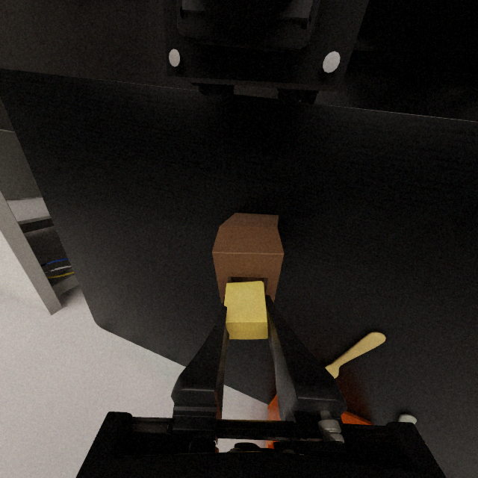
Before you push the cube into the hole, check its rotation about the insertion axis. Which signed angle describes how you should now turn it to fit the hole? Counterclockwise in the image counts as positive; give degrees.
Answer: -7°

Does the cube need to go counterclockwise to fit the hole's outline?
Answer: No

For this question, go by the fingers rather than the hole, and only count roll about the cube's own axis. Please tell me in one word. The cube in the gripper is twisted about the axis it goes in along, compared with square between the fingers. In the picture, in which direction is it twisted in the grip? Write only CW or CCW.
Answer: CCW

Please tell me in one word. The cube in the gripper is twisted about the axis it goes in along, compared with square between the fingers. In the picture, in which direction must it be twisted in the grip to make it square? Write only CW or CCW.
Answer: CW
